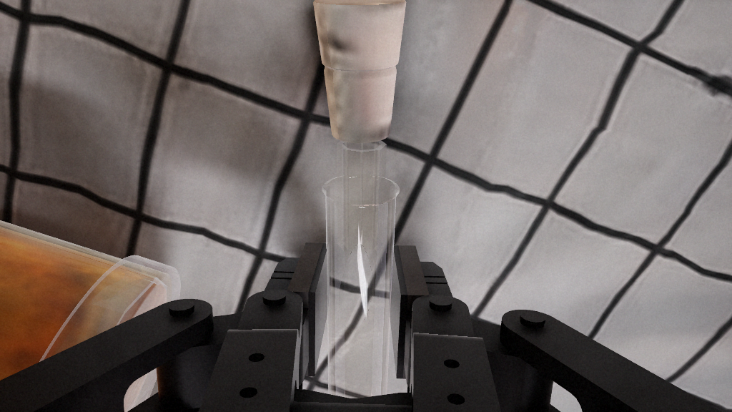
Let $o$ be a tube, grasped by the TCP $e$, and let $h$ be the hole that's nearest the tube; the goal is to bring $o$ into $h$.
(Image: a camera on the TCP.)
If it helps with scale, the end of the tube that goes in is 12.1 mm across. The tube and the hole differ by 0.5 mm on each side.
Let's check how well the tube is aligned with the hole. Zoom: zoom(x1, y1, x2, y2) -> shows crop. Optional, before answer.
zoom(230, 50, 470, 290)
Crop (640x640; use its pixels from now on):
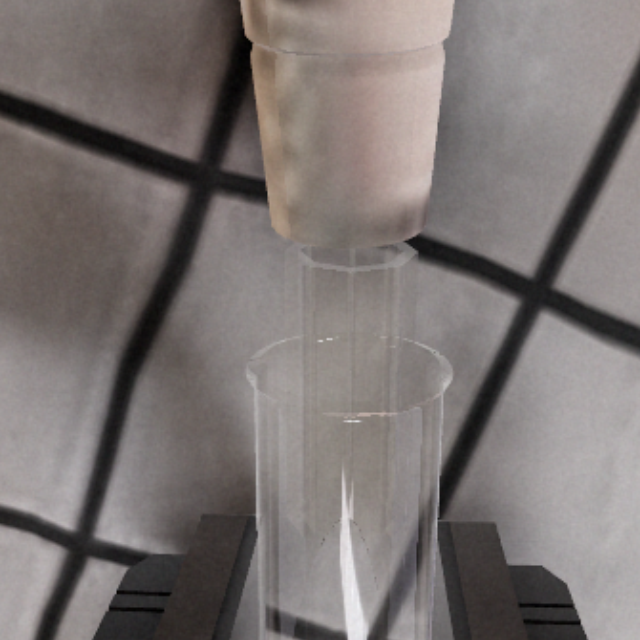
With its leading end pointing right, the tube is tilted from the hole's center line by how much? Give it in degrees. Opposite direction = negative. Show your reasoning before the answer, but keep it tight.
Leading end at (351, 250)
30 mm back along its center line: (347, 521)
If it were straight, that would be at (353, 518)
The difference has a component of 6.3 px left
At about 9.39 px/mm, that's 6.3 / 9.39 = 0.7 mm
Its back end leans asin(0.7 / 30) = 1° that way, so its leading end points right
Answer: 1
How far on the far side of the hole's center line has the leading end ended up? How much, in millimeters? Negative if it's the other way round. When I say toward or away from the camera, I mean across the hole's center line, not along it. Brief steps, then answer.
Leading end at (351, 250), hole at (348, 224)
Gap along the axis ≈ 3.2 mm
Pushed straight in, it lands at (351, 219)
Its miss has a component of 5.1 px farther from the camera
Scale that way ≈ 3.26 px/mm
Offset = 5.1 / 3.26 = 1.6 mm
Answer: 1.6
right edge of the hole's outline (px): (419, 224)
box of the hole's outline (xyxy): [279, 204, 417, 247]
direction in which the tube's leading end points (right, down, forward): [0.02, -0.91, -0.42]
